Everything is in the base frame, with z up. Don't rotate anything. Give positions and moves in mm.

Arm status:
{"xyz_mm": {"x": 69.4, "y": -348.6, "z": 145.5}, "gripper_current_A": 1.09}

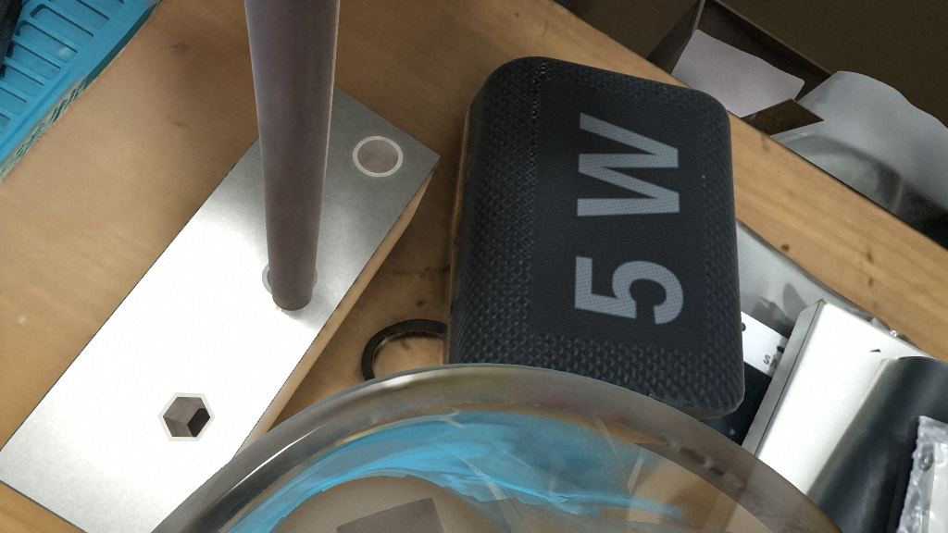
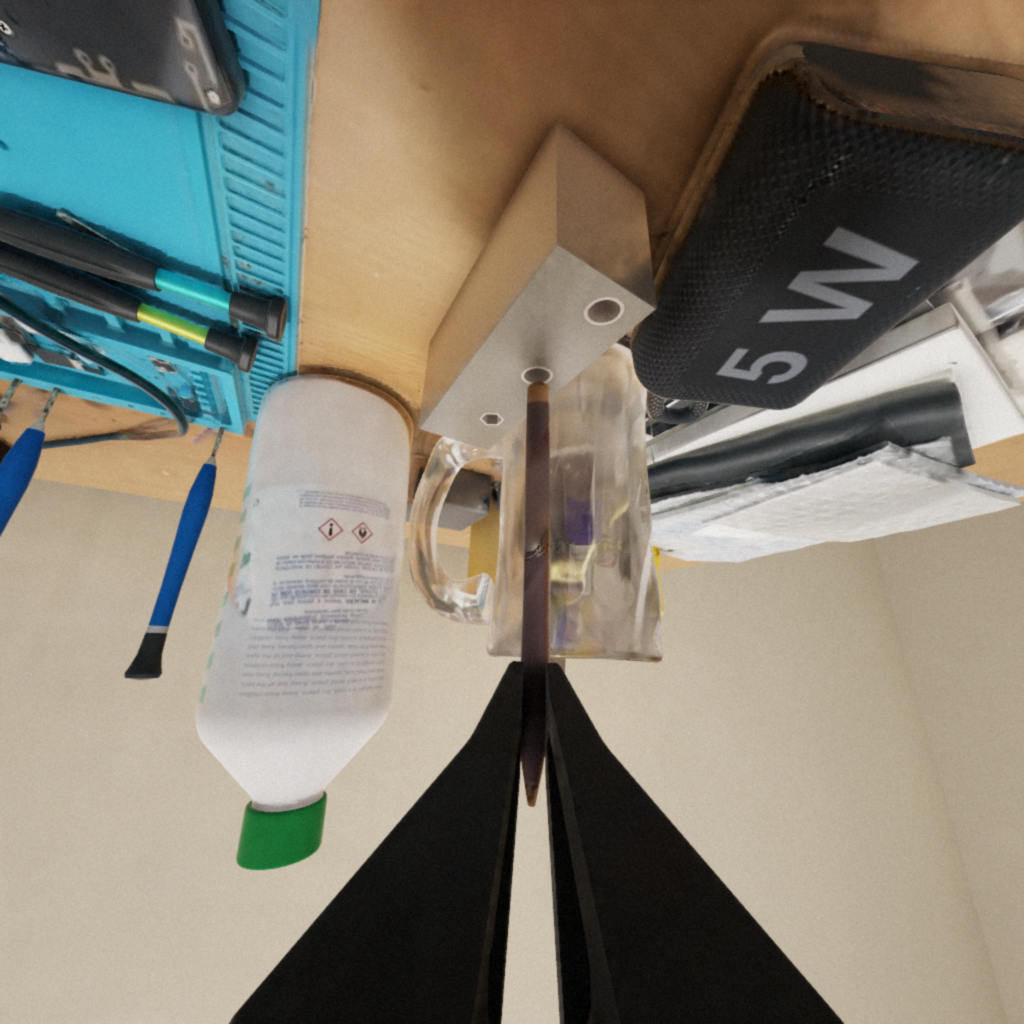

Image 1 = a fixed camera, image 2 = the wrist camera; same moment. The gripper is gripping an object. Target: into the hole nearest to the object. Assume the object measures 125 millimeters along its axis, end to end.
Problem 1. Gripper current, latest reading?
1.09 A

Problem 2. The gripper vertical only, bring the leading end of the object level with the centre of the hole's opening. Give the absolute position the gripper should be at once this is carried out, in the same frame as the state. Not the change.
{"x": 69.4, "y": -348.6, "z": 144.3}

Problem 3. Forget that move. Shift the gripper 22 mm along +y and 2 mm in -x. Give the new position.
{"x": 67.4, "y": -326.6, "z": 145.5}
